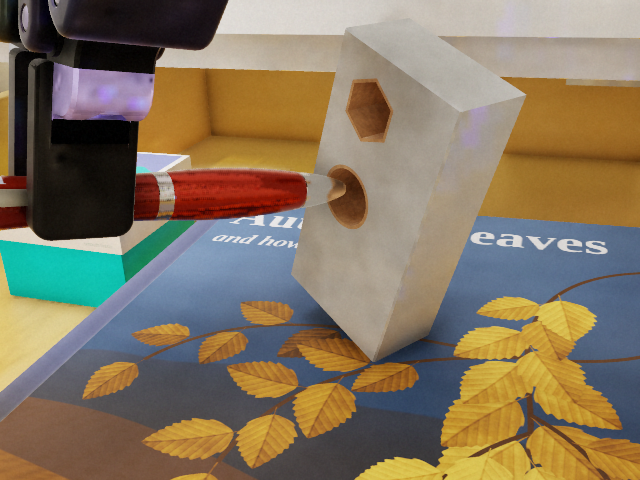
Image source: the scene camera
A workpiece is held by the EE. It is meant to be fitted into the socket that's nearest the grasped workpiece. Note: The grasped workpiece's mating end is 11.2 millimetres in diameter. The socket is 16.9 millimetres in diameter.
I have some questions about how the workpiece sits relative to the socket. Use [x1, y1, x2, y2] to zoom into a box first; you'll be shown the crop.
[220, 70, 420, 270]
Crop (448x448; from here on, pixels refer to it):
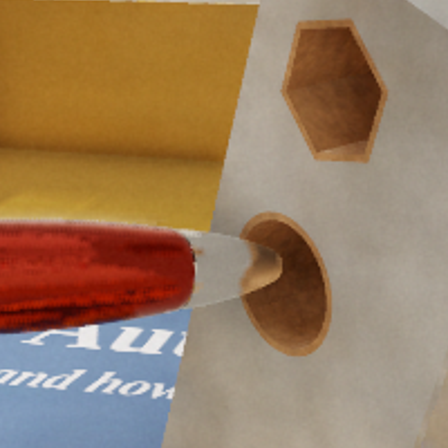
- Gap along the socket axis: 0.6 mm
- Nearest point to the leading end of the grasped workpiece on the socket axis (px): (278, 285)
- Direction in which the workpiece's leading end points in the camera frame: [0.83, -0.07, 0.55]
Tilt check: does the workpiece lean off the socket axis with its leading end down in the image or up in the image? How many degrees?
11.9° down
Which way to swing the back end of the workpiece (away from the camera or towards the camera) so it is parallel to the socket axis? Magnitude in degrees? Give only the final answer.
0.8° towards
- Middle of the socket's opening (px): (282, 284)
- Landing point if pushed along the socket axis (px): (278, 264)
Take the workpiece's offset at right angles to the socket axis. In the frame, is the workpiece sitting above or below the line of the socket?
Above
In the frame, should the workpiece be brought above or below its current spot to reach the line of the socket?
Below
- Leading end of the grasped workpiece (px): (275, 265)
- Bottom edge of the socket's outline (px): (301, 348)
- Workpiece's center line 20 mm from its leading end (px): (138, 271)
